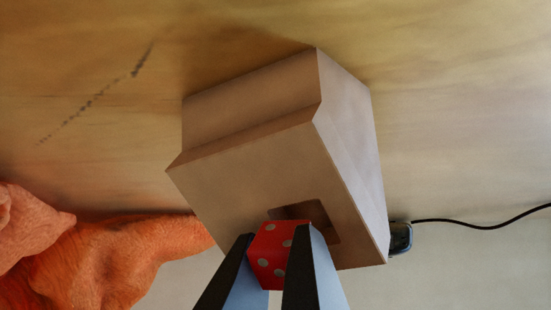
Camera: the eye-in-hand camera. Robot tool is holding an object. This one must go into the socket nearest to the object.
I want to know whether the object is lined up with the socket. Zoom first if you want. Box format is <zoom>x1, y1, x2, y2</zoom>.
<zoom>240, 130, 410, 300</zoom>
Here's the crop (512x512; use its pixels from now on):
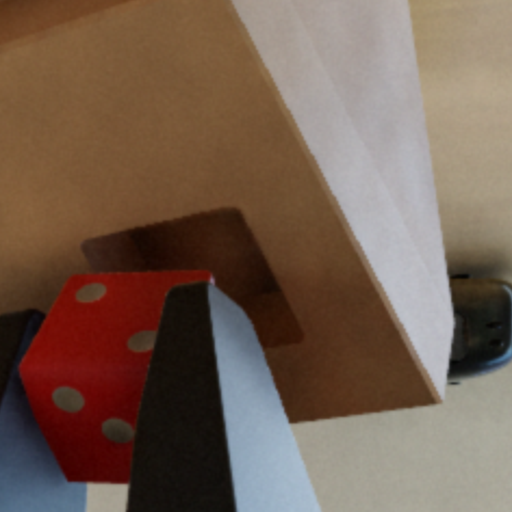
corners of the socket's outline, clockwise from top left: (72, 242), (236, 204), (313, 340), (151, 367)
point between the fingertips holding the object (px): (130, 304)
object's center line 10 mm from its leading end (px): (125, 394)
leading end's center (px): (154, 327)
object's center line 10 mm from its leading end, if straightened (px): (124, 399)
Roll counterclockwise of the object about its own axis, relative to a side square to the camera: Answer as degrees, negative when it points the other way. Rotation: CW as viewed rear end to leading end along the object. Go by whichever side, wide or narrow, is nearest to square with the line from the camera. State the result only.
32
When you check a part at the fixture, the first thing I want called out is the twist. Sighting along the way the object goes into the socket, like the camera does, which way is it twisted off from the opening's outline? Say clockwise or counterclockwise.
clockwise
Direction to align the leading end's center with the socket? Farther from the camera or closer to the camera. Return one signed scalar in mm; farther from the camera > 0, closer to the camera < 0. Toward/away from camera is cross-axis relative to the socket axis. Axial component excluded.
-4.4
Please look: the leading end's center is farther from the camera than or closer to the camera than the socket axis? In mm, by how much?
farther, 4.4 mm
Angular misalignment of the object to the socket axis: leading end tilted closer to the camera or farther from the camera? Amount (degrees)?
farther, 5°
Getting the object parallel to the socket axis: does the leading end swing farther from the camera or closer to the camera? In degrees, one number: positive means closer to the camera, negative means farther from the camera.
5
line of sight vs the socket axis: 45°
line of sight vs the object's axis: 43°
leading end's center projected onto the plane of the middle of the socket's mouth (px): (160, 311)
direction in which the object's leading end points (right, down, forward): [0.30, -0.47, 0.83]
